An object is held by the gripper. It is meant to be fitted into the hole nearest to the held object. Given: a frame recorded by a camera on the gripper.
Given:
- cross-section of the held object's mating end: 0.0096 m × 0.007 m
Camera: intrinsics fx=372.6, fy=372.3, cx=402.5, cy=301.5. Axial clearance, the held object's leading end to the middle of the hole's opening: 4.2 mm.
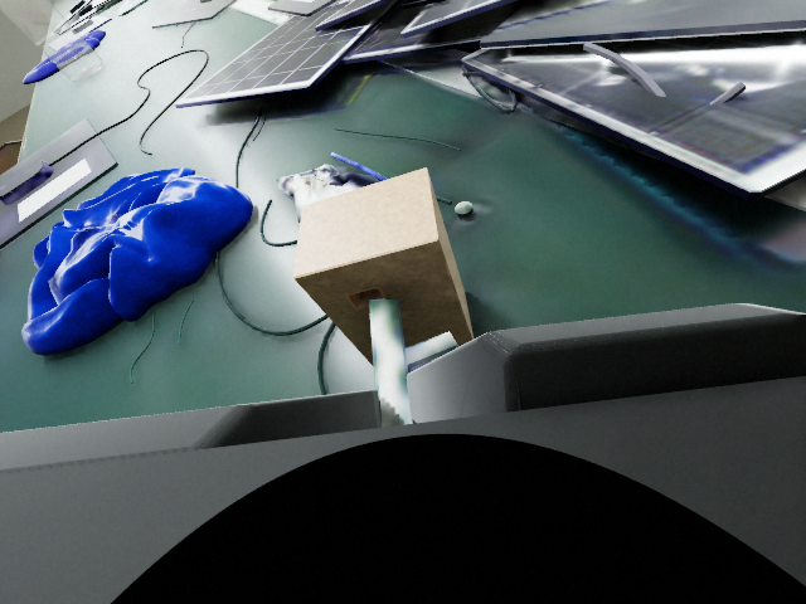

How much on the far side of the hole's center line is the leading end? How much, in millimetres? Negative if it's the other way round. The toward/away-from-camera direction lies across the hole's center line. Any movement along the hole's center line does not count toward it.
-3

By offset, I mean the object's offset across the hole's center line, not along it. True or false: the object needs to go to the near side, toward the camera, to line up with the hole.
False

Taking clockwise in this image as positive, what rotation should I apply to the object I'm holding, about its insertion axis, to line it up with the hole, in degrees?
-21.9°

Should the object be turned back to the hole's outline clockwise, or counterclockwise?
counterclockwise

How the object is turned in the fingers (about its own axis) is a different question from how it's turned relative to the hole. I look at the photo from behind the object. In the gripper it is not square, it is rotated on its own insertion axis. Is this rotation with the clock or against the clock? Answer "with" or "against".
with

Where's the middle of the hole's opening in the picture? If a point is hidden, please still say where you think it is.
[366, 298]

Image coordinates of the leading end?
[383, 303]

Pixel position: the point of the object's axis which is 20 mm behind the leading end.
[385, 361]

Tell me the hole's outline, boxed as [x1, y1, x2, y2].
[347, 288, 385, 308]

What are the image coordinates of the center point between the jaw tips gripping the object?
[395, 409]

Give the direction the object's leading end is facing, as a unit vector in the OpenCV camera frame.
[-0.06, -0.82, 0.57]

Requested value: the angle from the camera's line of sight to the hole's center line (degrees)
53.7

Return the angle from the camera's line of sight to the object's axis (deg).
55.0

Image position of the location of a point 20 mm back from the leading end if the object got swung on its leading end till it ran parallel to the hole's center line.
[386, 361]

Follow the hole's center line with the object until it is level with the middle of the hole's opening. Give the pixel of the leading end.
[383, 292]
